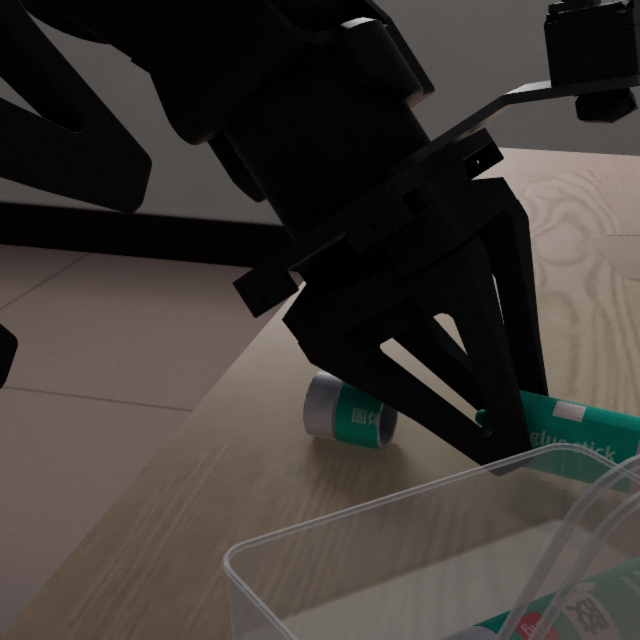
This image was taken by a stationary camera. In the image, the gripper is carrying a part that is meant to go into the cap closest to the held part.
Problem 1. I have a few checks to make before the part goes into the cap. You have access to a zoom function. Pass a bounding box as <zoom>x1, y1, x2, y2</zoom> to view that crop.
<zoom>250, 200, 640, 590</zoom>
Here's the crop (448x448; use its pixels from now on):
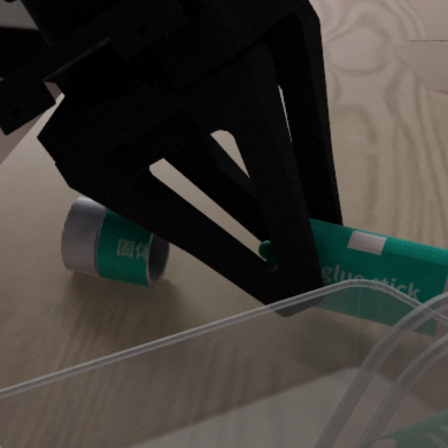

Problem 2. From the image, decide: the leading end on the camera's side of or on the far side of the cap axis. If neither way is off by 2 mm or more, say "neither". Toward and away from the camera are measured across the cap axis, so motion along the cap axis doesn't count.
Camera's side

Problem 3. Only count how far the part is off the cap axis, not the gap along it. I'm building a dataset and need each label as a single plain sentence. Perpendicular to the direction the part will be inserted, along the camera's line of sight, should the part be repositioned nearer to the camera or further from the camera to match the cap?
It should be repositioned further from the camera.

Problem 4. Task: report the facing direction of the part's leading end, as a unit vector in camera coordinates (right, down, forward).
[-0.91, -0.19, 0.36]

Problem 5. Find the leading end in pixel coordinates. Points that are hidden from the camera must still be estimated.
(258, 248)

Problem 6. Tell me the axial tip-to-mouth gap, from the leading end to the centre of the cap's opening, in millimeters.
31.8

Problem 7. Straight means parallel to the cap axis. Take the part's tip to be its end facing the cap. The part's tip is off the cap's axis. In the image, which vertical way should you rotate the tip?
Down

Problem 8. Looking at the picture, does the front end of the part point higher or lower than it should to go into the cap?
higher

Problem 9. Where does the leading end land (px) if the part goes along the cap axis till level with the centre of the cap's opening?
(158, 230)

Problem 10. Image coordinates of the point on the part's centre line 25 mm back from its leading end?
(341, 267)

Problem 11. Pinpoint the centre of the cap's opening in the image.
(159, 248)

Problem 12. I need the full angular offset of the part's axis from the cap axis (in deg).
3
